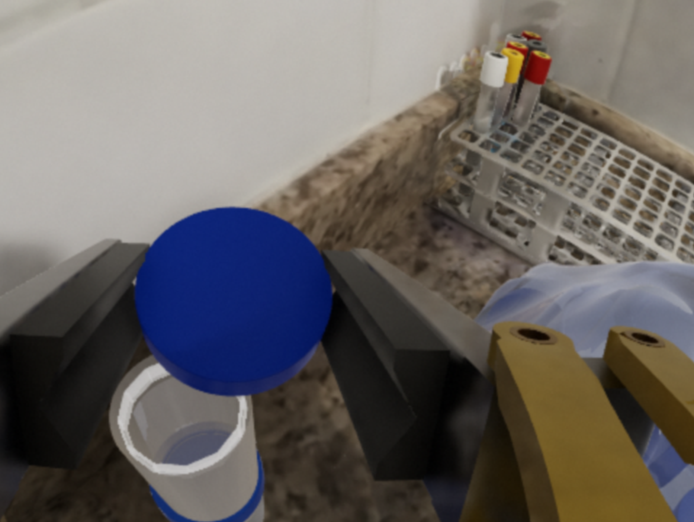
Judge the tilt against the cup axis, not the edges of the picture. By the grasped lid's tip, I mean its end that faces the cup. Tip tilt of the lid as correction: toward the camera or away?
As correction, the tip should be tilted 15° toward the camera.

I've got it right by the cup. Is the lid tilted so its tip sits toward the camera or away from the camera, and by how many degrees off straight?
Tip away from the camera, 15°

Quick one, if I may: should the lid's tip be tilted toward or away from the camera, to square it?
Toward

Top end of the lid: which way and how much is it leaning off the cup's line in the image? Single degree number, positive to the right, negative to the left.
4°

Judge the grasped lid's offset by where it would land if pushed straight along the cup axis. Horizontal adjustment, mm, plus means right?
-21.3 mm
